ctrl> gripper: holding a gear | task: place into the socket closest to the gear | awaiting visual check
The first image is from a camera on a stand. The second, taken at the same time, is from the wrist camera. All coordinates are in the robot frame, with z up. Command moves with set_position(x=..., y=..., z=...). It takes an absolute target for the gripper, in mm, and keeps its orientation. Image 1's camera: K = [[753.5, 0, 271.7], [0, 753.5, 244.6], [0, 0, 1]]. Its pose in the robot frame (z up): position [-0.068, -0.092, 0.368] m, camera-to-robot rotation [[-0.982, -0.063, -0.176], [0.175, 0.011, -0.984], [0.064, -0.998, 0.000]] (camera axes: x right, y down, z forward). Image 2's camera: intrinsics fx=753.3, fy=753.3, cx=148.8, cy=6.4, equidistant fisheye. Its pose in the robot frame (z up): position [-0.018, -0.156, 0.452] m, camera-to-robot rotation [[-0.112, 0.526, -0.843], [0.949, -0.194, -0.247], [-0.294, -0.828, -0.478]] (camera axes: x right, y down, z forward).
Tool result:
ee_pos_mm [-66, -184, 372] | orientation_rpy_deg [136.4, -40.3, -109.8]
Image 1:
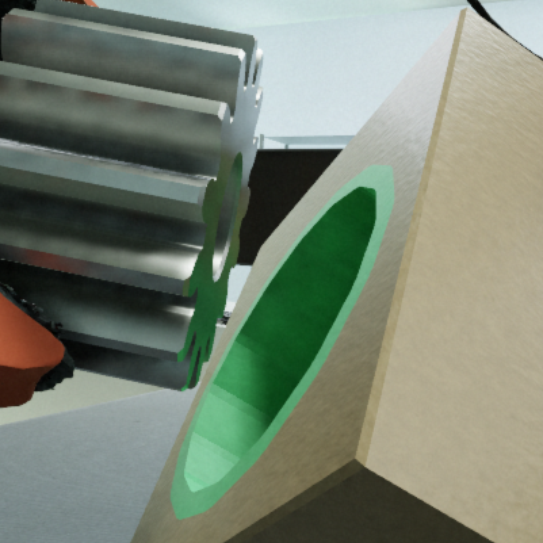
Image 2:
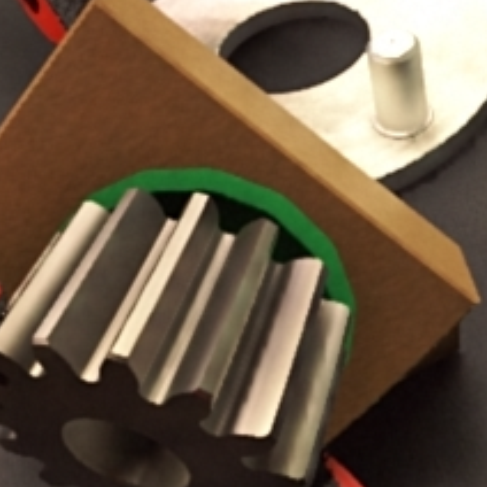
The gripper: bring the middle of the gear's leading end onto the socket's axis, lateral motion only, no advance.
set_position(x=-62, y=-189, z=364)
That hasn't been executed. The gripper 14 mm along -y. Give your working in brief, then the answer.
Now at [-66, -184, 372]
Move by [0, -14, 0]
x: -66 + 0 = -66
y: -184 - 14 = -198
z: 372 + 0 = 372
Answer: set_position(x=-66, y=-198, z=372)
